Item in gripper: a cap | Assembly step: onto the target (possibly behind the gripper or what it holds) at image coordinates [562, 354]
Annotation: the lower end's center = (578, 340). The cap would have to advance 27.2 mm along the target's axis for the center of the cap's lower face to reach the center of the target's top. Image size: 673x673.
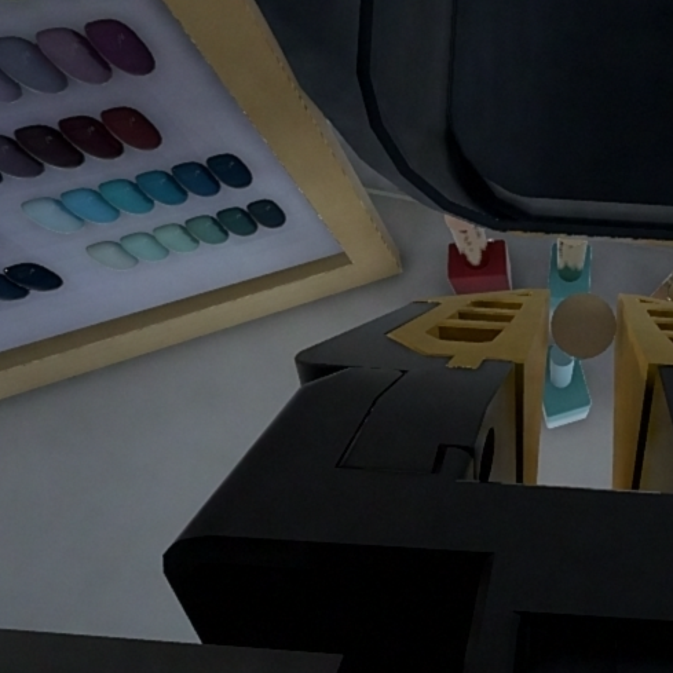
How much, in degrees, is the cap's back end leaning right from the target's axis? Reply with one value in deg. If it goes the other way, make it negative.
-2
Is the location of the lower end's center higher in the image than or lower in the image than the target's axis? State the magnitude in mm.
Lower, 3 mm
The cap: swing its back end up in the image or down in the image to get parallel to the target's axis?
Up
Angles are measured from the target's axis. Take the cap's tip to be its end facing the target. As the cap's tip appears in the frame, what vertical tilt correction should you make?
Tip tilted down
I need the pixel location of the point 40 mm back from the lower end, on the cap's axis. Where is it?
(582, 327)
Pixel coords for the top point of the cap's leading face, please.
(578, 320)
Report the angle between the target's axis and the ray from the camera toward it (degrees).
15 degrees
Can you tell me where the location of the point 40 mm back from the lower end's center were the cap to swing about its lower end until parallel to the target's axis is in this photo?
(587, 291)
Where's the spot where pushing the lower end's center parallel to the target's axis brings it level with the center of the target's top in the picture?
(575, 362)
